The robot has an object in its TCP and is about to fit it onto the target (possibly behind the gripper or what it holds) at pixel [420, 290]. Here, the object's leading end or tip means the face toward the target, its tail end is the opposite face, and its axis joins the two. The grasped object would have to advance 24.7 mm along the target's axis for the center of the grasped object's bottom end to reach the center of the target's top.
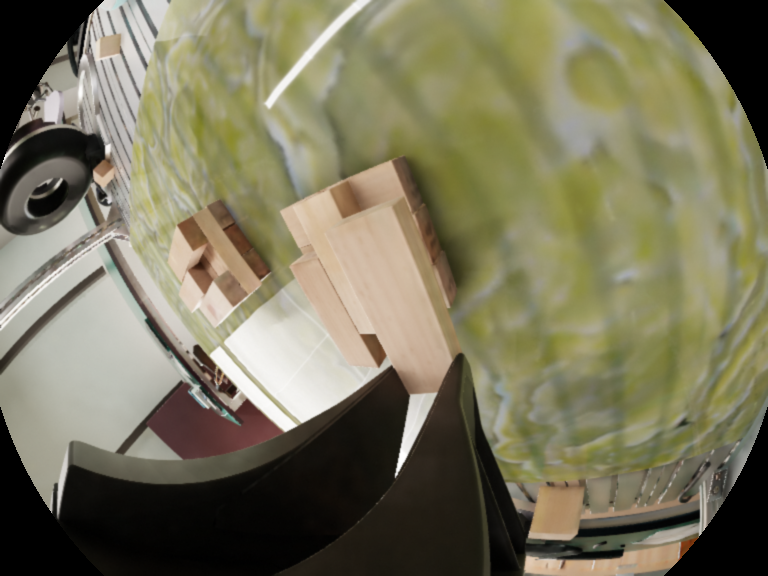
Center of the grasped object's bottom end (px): [411, 299]
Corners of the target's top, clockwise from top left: [389, 271], [436, 264], [451, 308], [406, 311]
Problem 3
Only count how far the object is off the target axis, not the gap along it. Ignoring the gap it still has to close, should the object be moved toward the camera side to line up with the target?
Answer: No
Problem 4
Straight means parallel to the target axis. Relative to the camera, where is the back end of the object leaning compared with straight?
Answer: Toward the camera
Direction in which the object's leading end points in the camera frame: [0.29, -0.50, 0.82]
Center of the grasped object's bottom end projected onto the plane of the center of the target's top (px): [431, 267]
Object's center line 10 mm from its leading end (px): [405, 314]
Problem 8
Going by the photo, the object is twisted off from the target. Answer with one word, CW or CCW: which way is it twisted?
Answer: CCW
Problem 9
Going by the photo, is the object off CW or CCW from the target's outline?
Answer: It's off 2° CCW.
